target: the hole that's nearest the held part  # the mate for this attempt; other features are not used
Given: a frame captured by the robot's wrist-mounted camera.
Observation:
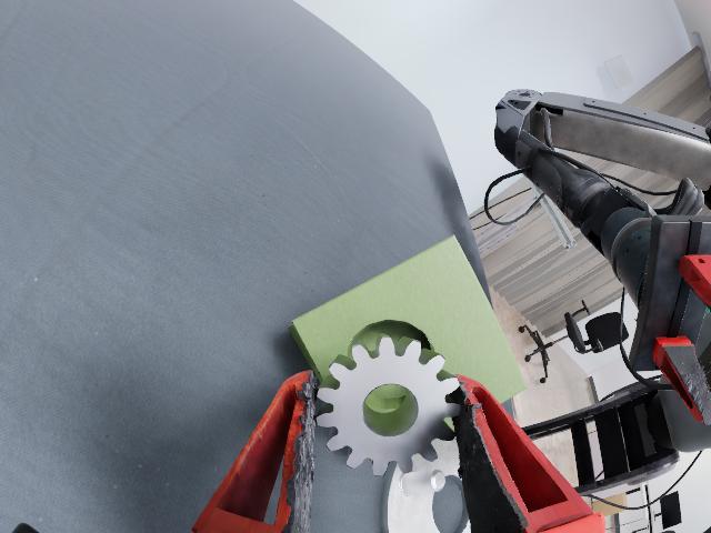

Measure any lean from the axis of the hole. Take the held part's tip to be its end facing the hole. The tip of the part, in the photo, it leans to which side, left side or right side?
left

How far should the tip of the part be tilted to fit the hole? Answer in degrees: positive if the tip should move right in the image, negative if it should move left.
+4°

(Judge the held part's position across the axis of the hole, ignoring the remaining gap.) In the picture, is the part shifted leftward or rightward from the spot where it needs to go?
It's shifted leftward.

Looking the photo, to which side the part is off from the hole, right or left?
Left

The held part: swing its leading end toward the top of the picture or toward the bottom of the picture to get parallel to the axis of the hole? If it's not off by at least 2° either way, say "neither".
Up

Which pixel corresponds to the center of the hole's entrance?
(390,366)

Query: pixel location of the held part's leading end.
(384,392)

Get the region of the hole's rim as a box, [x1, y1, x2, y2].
[343, 319, 436, 408]

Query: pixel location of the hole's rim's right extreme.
(436,365)

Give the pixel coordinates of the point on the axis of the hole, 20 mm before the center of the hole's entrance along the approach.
(390,378)

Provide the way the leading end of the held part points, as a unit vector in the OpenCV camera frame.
[0.02, 0.18, 0.98]

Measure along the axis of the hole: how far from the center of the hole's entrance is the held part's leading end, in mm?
Unclear when looking along the axis: roughly 34 to 50 mm. A side view would settle it.

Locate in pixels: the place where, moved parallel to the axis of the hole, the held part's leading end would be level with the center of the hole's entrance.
(384,367)

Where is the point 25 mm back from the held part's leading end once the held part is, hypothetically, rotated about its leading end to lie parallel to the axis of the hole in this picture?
(384,420)
